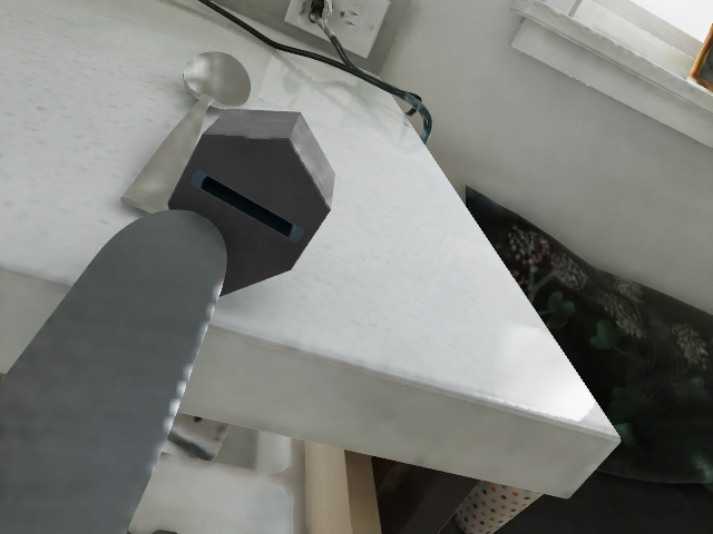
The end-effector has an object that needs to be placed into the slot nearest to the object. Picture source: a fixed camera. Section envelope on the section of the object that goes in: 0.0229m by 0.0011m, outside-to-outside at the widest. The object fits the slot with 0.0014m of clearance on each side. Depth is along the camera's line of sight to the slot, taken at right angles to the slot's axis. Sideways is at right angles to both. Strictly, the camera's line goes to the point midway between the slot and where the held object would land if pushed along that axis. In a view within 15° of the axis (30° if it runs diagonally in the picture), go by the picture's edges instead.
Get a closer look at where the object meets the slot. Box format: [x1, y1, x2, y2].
[0, 94, 440, 534]
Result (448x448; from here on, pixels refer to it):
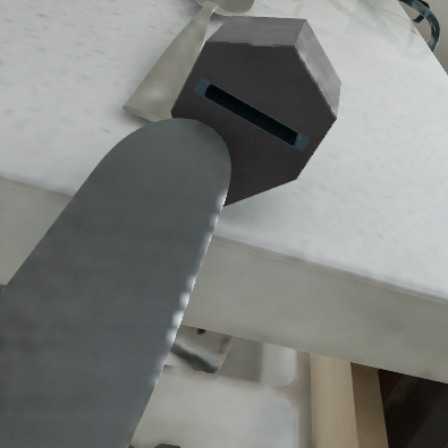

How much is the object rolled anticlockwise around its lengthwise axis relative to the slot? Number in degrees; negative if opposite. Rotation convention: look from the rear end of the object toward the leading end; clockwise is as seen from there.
13.6

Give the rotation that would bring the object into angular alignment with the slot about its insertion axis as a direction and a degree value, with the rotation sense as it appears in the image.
clockwise 13.6 deg

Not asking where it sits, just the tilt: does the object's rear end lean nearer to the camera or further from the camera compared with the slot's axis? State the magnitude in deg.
5.4° further

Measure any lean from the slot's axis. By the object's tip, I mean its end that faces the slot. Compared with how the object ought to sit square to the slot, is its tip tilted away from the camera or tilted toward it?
Toward it

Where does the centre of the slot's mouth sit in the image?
[253, 115]

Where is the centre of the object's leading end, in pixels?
[196, 121]

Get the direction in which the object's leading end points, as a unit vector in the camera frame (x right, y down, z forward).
[0.01, -0.56, 0.83]

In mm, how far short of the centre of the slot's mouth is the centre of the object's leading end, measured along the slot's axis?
15.5 mm

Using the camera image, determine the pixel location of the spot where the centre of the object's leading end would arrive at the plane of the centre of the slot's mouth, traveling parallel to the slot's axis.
[213, 97]
